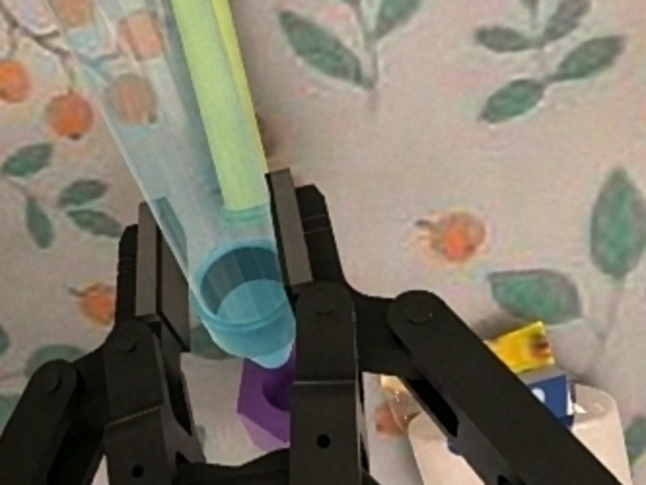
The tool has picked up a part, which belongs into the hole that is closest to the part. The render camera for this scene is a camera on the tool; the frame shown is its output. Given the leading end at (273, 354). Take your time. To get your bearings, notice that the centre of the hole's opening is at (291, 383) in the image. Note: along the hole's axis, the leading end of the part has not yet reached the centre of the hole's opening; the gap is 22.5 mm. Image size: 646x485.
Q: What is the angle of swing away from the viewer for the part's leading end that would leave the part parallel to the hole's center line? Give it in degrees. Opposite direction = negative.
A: 0

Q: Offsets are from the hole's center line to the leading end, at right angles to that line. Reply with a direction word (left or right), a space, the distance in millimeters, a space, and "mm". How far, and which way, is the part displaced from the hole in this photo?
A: left 2.6 mm

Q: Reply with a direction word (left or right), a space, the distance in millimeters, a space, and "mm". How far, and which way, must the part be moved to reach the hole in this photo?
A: right 2.6 mm

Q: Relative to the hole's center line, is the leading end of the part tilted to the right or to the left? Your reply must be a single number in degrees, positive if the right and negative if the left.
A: 1
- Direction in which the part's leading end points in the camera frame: [0.26, 0.65, 0.71]
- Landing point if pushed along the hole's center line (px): (285, 385)
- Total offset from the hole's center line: 2.6 mm
